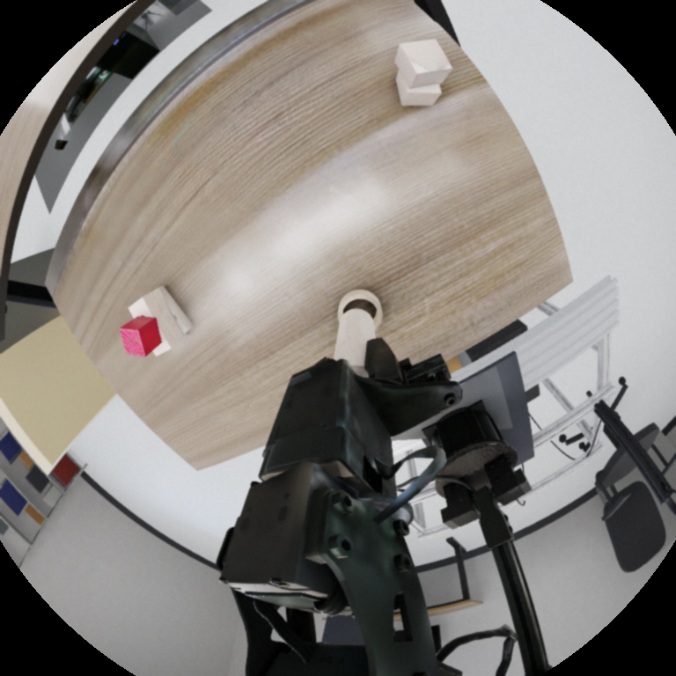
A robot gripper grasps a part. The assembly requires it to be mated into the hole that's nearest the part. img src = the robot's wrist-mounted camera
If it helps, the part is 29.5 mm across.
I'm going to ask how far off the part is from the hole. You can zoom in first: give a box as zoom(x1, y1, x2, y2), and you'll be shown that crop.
zoom(270, 290, 410, 430)
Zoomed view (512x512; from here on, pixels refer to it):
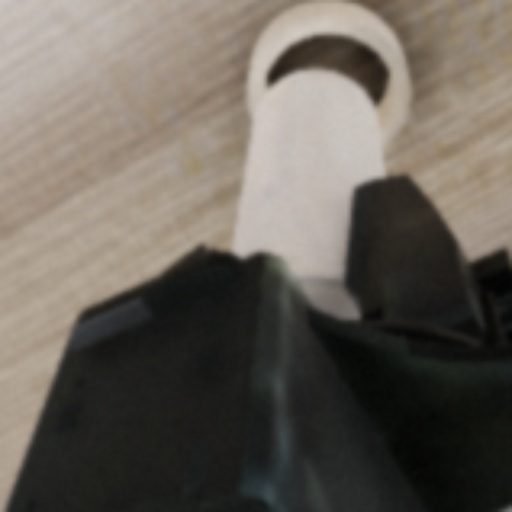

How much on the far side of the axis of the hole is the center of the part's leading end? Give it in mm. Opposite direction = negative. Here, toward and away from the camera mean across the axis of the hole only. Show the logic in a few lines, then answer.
Leading end at [315, 127], hole at [329, 95]
Gap along the axis ≈ 14.6 mm
Pushed straight in, it lands at [315, 104]
Its miss has a component of 8.0 px farther from the camera
Scale that way ≈ 3.7 px/mm
Offset = 8.0 / 3.7 = 2.2 mm
Answer: 2.2

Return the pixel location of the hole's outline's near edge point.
[326, 33]

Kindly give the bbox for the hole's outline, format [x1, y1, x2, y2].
[264, 34, 393, 154]

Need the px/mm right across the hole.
4.0

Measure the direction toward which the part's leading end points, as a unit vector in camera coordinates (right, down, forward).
[0.07, -0.43, 0.90]

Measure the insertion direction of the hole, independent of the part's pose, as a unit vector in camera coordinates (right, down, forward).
[0.05, -0.44, 0.90]

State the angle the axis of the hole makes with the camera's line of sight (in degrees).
22°
